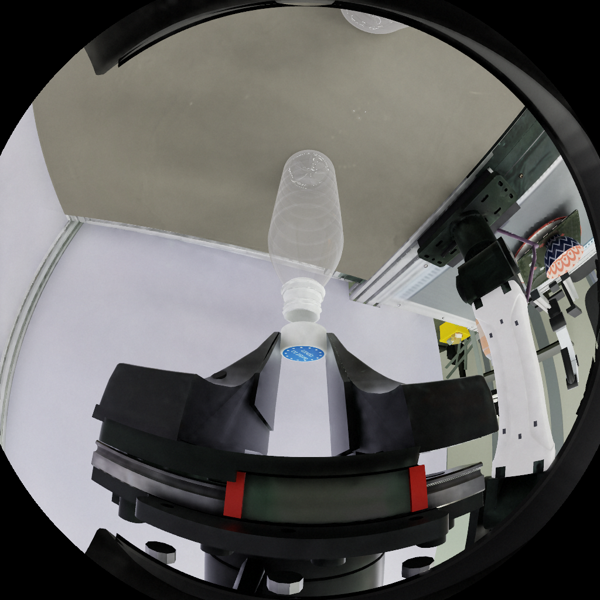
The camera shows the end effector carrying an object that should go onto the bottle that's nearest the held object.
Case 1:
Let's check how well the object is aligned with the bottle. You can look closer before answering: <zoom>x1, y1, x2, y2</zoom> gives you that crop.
<zoom>240, 290, 340, 390</zoom>
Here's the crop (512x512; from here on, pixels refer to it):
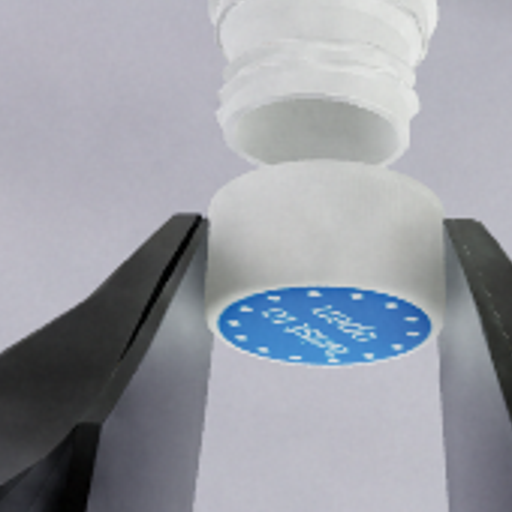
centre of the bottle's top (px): (315, 140)
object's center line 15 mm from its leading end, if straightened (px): (320, 328)
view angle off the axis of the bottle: 64°
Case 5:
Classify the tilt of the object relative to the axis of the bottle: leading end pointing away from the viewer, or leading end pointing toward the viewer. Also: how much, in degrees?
away, 5°
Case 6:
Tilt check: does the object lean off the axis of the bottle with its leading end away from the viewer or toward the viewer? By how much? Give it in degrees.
away, 5°
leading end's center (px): (326, 218)
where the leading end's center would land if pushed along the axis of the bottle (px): (330, 141)
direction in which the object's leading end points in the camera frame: [0.03, -0.81, 0.58]
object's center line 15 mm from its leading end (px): (324, 325)
